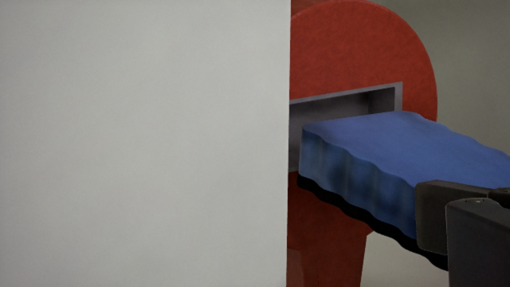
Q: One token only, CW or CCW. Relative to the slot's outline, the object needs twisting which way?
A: CCW
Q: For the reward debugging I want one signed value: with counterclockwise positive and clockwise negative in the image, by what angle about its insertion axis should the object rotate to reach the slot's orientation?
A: 2°
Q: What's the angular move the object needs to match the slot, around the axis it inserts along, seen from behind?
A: 2 degrees counterclockwise
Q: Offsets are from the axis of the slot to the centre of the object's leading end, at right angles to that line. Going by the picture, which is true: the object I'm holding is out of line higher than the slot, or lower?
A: lower
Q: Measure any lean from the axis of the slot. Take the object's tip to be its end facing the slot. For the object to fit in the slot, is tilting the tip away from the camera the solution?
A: Yes
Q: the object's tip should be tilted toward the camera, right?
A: no
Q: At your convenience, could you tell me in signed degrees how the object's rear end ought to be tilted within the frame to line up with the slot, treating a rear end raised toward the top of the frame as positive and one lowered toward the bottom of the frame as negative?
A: +3°
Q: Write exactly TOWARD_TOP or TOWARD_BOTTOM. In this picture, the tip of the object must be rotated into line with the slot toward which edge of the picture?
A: TOWARD_BOTTOM
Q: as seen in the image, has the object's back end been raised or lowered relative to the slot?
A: it's been lowered.
